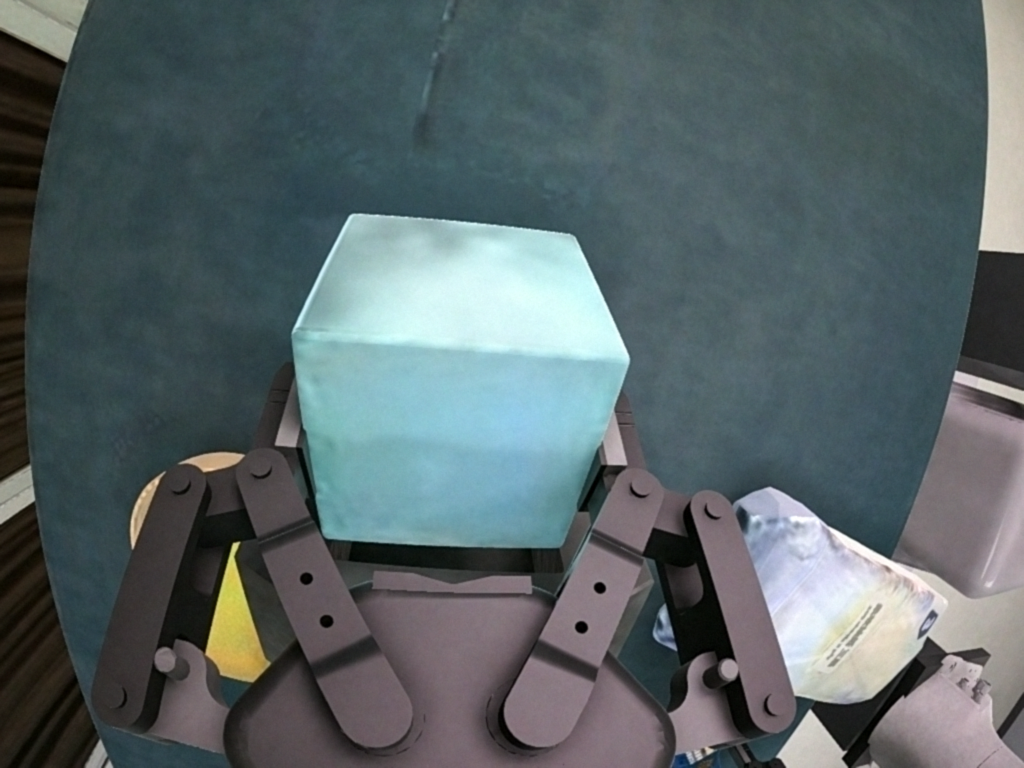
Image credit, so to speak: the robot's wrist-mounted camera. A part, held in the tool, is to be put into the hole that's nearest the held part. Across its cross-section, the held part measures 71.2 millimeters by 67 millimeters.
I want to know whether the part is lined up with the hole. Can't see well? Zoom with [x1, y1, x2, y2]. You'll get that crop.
[210, 190, 750, 730]
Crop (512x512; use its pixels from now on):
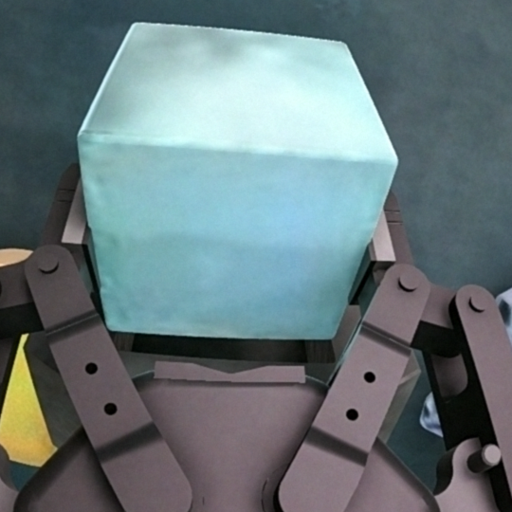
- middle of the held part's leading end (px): [221, 259]
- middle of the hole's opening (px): [225, 291]
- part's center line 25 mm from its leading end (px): [226, 206]
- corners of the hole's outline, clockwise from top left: [142, 232], [310, 246], [336, 363], [111, 349]
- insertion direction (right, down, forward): [-0.14, 0.88, 0.45]
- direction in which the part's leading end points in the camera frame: [-0.15, 0.78, 0.61]
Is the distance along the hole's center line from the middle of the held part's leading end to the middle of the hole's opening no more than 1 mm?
no
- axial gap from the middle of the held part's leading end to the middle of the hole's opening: 13.8 mm
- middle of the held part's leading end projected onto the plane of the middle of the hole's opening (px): [219, 289]
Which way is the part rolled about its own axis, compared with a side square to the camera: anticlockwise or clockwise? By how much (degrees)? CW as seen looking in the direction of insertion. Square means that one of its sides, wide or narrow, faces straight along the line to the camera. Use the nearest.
3° anticlockwise
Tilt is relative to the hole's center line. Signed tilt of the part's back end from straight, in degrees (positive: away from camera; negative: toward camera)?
-11°
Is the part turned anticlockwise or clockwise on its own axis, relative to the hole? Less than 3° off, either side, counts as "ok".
ok
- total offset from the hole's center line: 2.5 mm
